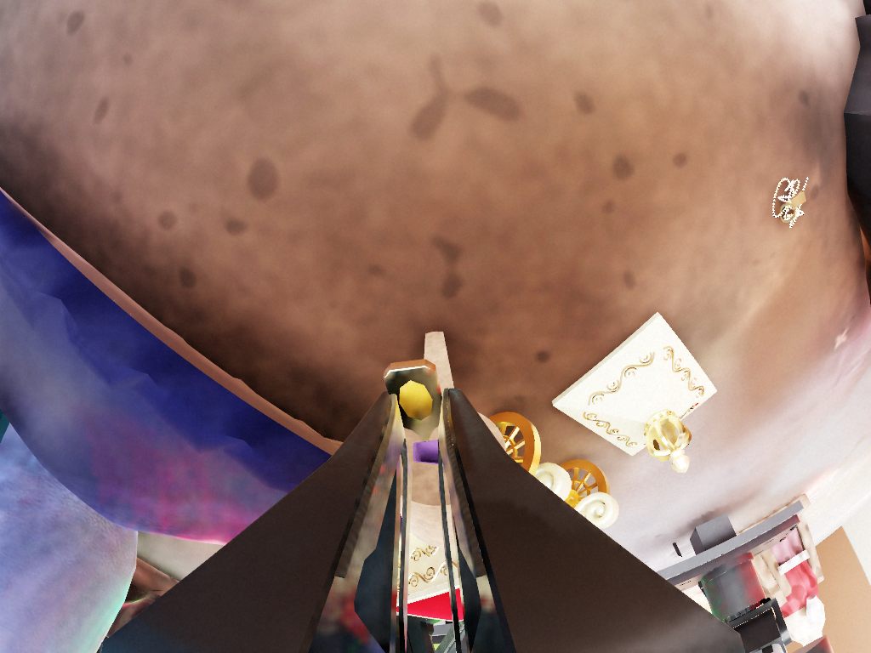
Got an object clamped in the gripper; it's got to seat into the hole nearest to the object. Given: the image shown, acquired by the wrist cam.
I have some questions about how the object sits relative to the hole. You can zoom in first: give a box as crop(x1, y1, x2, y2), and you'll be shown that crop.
crop(210, 300, 520, 610)
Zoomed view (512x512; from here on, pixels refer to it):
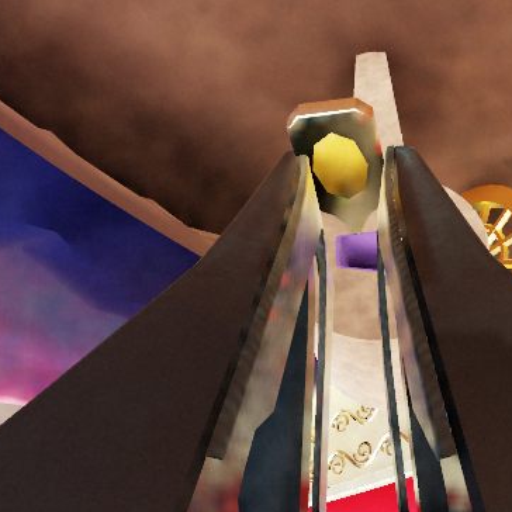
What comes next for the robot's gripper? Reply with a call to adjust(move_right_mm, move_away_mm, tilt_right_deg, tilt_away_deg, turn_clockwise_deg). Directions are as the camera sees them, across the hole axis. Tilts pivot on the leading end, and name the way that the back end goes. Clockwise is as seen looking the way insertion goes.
adjust(3.4, 12.3, 1, -4, 0)
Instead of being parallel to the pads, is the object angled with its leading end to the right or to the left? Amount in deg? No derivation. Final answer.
Right, 7°
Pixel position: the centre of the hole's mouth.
(383, 250)
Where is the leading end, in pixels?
(359, 229)
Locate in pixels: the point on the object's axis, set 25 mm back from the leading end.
(327, 105)
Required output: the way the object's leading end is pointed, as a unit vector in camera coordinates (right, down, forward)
[0.16, 0.84, 0.51]
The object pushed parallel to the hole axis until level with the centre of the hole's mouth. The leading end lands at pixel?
(378, 305)
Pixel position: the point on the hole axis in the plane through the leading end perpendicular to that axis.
(367, 171)
